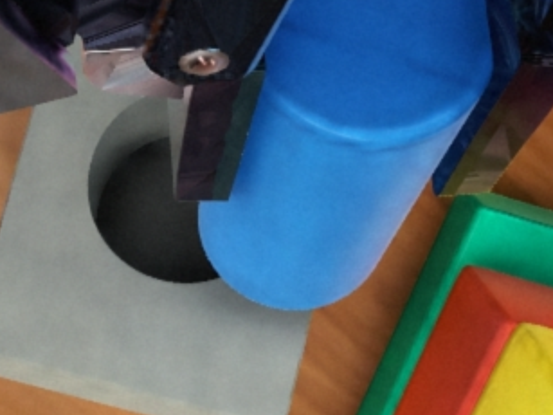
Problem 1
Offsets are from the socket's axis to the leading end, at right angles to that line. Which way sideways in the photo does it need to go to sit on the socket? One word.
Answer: left

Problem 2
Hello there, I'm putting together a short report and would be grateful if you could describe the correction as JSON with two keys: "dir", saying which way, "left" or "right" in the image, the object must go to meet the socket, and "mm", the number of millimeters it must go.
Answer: {"dir": "left", "mm": 16.3}

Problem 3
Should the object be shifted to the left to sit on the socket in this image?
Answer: Yes

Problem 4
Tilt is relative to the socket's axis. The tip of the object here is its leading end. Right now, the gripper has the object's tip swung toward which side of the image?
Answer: Left

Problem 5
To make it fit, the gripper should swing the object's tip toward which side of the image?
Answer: Right

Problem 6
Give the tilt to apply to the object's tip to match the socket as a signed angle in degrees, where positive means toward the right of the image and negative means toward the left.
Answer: +3°

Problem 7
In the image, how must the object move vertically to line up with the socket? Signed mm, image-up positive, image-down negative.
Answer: +7.2 mm

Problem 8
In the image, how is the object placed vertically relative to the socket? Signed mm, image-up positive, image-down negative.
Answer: -7.2 mm

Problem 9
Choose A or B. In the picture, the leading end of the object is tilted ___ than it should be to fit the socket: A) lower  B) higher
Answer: A

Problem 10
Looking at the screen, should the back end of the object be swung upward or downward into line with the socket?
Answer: downward

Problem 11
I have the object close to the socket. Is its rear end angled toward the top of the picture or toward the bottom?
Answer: Top
